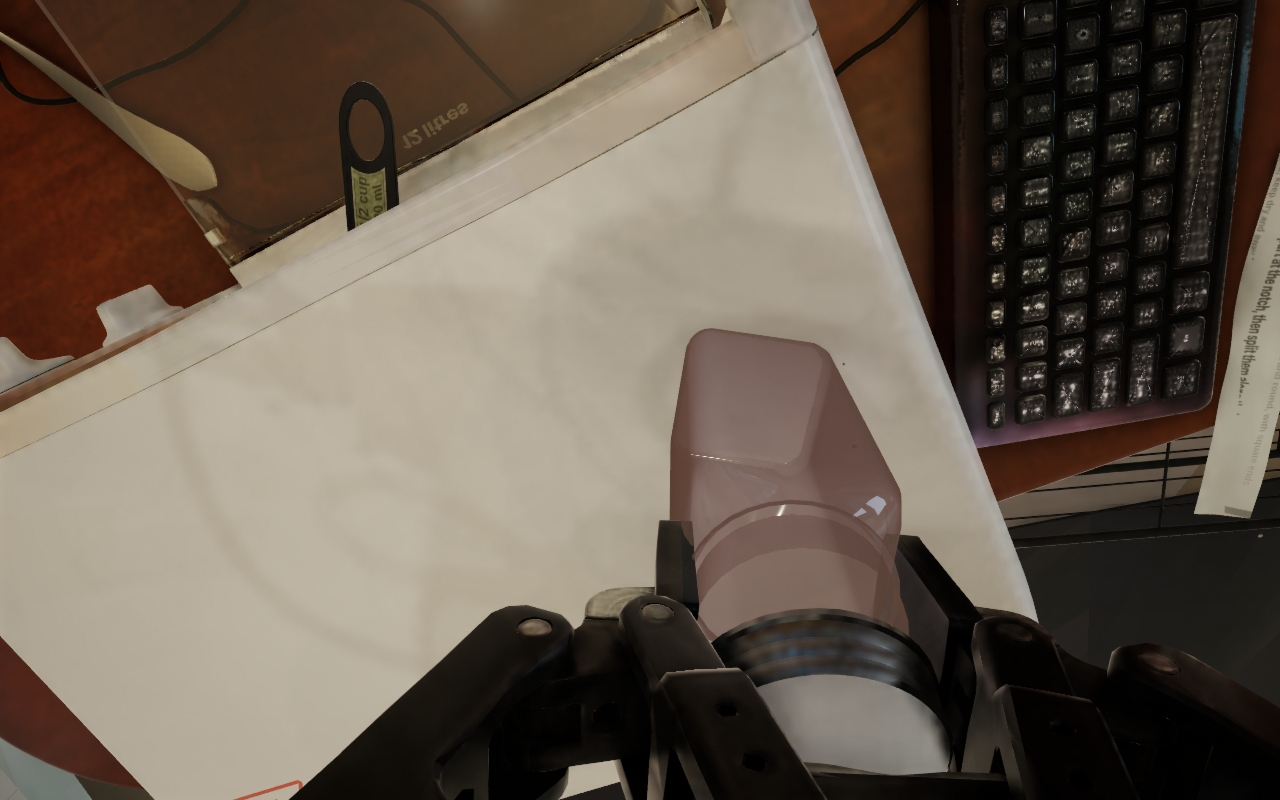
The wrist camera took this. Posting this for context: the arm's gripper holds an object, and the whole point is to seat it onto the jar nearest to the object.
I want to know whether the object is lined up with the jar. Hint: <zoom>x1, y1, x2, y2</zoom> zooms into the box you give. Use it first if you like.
<zoom>580, 420, 960, 800</zoom>
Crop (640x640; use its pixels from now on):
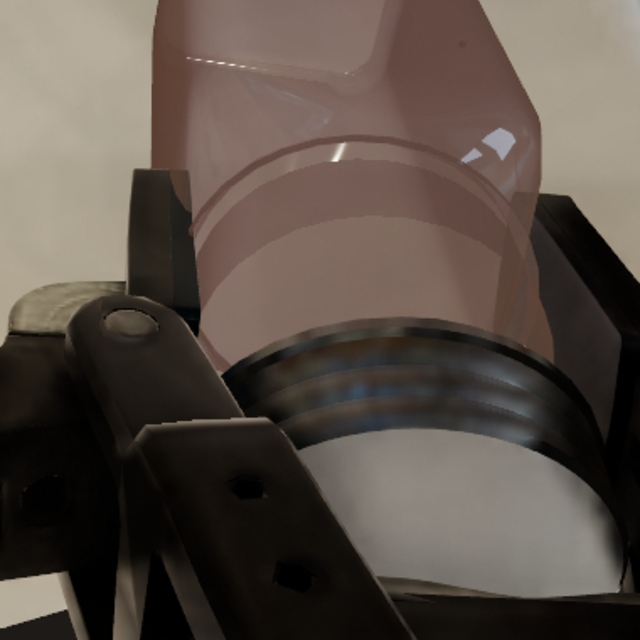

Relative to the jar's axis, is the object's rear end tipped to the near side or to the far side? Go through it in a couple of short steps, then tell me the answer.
Leading end at (382, 470)
10 mm back along its center line: (395, 556)
If it were straight, that would be at (394, 546)
The difference has a component of 10.7 px to the far side
At about 7.83 px/mm, that's 10.7 / 7.83 = 1.4 mm
Its rear end leans asin(1.4 / 10) = 8° that way, so its leading end points to the near side
Answer: Far side

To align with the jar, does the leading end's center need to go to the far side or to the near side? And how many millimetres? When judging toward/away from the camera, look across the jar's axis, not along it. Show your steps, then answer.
Leading end at (382, 470), jar at (370, 370)
Gap along the axis ≈ 3.2 mm
Pushed straight on, it lands at (379, 447)
Its miss has a component of 78.2 px to the far side
Scale that way ≈ 7.64 px/mm
Offset = 78.2 / 7.64 = 10.2 mm
Answer: Near side, 10.2 mm
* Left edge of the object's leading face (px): (172, 489)
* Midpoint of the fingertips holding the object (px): (337, 257)
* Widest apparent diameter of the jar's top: 364 px
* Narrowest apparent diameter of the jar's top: 290 px
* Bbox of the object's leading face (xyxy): [172, 315, 600, 602]
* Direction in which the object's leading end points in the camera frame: [0.06, -0.51, 0.86]
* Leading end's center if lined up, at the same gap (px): (373, 391)
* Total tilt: 8°
